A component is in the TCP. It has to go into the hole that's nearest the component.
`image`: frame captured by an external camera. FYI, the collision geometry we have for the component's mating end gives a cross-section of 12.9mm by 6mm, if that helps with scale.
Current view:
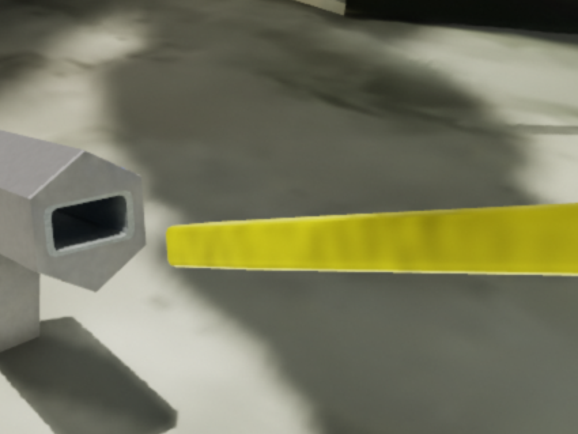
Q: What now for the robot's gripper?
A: Tilt the component's rear end 11.2 degrees down in the image and 5.4 degrees farther from the camera, pivoting on its leading end. Turn it 7.3 degrees counterclockwise, as seen from its rear end. Shift the component 0.23 cm down in the image and 0.50 cm closer to the camera. Then push it straight in.
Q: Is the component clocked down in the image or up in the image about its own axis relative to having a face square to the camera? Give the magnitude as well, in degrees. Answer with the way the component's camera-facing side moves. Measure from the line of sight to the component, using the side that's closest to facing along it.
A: 3.9 degrees down
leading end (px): [191, 244]
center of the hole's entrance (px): [90, 223]
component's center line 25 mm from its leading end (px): [303, 242]
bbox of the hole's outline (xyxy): [50, 193, 128, 253]
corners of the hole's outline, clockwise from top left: [50, 209], [125, 193], [128, 235], [54, 253]
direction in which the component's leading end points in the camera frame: [-0.50, 0.05, 0.86]
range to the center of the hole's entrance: 14.8 cm
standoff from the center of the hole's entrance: 2.10 cm
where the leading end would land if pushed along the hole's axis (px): [119, 218]
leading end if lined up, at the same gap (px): [160, 249]
